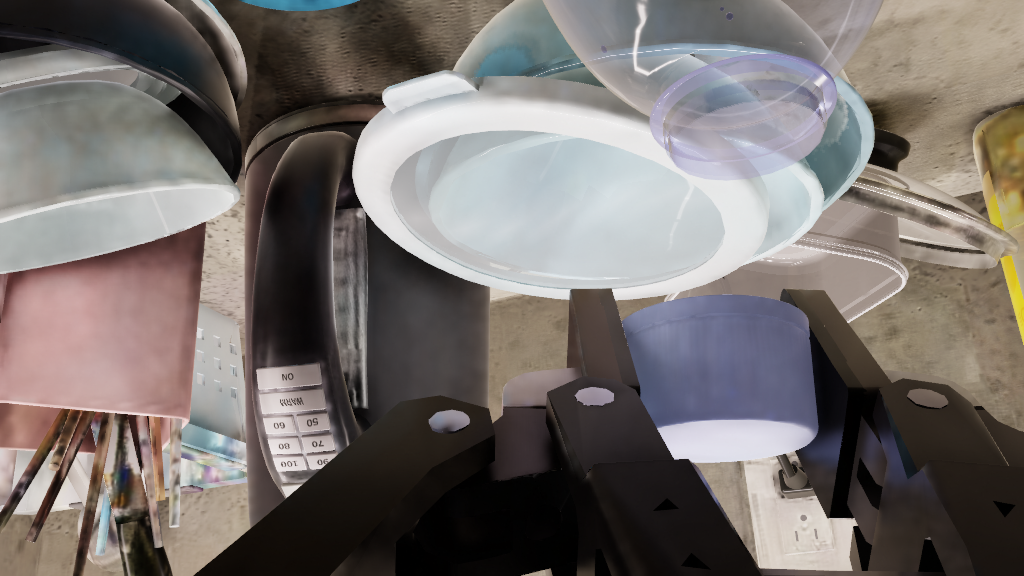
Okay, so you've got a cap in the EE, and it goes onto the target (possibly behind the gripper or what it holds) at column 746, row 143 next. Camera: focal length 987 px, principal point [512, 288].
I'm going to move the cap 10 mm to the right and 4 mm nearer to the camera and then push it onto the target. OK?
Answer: No. Swing the cap's rear end 3° to the right, pivoting on its leading end. Then make that move, and guide it straight on.
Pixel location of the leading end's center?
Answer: [710, 328]
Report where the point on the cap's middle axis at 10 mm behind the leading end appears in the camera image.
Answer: [714, 389]
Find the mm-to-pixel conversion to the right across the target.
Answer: 6.3
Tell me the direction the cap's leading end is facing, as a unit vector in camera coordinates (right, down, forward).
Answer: [0.00, -0.93, 0.38]
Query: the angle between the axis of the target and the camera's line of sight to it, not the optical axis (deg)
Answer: 60
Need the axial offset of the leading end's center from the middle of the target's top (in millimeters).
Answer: 30
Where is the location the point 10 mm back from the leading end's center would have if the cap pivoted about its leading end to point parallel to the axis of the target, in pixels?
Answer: [718, 389]
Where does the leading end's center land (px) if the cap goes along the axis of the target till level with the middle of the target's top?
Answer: [688, 166]
